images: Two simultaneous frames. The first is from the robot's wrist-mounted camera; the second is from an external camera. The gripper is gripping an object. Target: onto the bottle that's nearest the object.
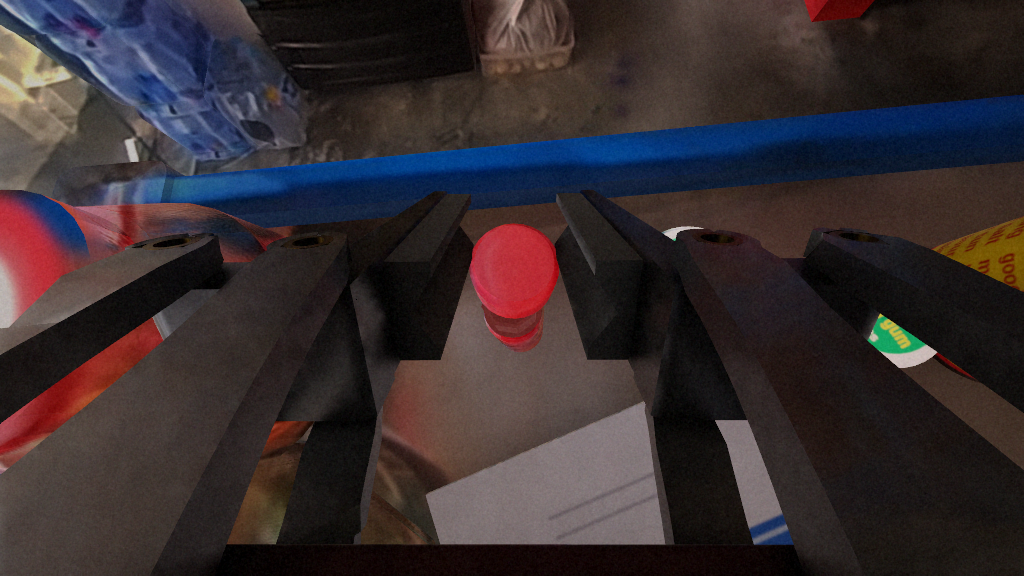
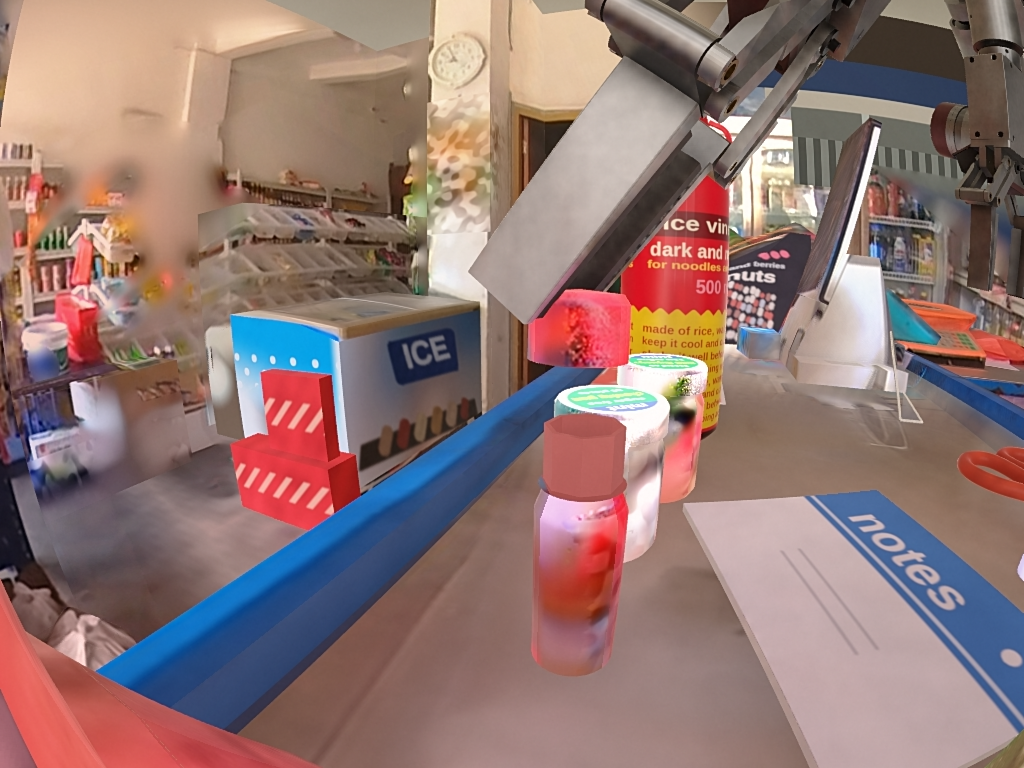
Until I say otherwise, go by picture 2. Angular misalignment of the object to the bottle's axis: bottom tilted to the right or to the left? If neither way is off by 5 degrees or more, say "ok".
ok

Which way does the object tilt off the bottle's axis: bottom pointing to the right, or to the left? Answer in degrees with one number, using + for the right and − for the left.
-1.1

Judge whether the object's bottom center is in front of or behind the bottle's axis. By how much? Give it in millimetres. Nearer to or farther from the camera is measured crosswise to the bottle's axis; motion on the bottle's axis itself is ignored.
Behind, 4 mm

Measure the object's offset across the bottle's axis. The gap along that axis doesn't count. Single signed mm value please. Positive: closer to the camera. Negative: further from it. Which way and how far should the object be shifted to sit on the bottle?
4

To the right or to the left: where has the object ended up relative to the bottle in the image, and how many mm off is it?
To the left, 3 mm

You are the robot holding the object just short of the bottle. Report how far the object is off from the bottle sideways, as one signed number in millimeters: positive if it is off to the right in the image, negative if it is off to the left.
-3 mm

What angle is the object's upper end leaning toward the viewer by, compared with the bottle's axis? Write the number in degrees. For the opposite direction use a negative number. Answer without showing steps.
-3.5

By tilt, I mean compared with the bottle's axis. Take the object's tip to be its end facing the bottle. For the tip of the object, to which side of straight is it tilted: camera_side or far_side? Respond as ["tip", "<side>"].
["tip", "camera_side"]
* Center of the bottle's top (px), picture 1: (509, 299)
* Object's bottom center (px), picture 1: (514, 279)
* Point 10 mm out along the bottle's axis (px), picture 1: (507, 294)
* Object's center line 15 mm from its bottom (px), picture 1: (514, 266)
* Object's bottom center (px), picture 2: (577, 360)
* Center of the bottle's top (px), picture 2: (585, 425)
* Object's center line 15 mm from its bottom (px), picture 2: (579, 308)
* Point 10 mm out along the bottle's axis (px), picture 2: (586, 391)
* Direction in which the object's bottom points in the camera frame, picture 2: [-0.02, 0.98, 0.18]
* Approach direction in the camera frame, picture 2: [0.01, 0.97, 0.24]
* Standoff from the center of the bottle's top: 18 mm
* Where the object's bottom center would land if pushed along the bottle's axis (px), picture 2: (576, 420)
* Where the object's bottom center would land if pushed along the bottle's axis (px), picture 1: (517, 291)

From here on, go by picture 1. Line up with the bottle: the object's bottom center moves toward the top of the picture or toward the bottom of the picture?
Down

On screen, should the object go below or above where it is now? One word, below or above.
below
